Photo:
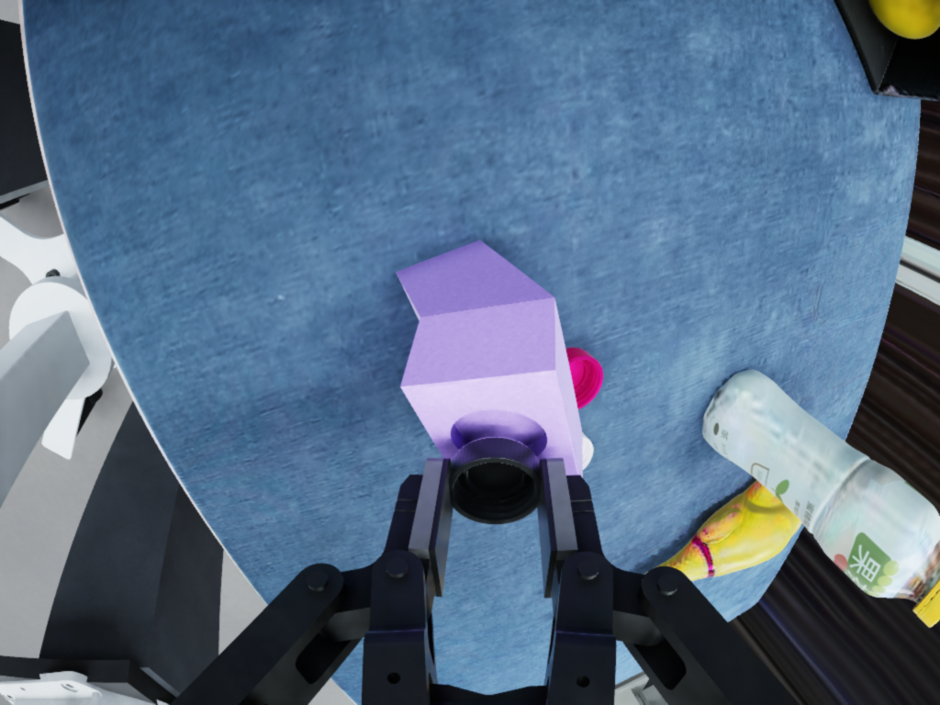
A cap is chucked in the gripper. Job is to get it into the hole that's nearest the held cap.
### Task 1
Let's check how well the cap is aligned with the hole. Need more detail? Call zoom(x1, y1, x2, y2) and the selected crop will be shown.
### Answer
zoom(440, 370, 610, 540)
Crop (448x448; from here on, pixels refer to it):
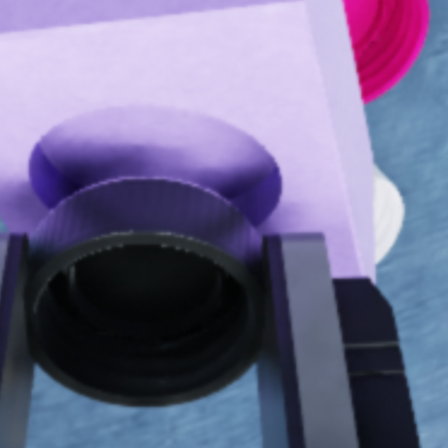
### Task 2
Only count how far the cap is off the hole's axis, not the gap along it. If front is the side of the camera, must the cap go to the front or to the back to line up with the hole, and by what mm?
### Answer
To the front, 9.6 mm.
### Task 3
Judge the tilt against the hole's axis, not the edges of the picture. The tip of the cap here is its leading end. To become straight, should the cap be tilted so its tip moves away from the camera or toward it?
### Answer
It should be tilted so its tip moves toward the camera.
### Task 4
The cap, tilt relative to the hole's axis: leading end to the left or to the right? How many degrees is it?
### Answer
3° left
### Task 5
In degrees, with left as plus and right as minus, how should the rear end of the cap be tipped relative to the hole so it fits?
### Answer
+3°
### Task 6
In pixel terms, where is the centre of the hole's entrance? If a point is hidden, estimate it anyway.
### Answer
(154, 183)
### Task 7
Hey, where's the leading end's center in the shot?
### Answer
(146, 264)
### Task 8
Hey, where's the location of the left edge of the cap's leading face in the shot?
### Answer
(25, 256)
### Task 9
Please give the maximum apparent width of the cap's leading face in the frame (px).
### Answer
240
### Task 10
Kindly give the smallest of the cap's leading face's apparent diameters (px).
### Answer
175
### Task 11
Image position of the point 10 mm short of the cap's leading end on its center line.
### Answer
(144, 323)
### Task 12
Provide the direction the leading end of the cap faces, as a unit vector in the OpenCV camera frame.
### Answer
[0.06, -0.48, 0.87]
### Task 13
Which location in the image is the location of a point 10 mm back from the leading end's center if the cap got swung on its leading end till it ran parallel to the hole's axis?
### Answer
(138, 338)
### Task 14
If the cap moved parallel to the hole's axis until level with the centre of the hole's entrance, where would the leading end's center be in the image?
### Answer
(150, 226)
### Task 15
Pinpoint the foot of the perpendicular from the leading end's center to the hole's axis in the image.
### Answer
(150, 223)
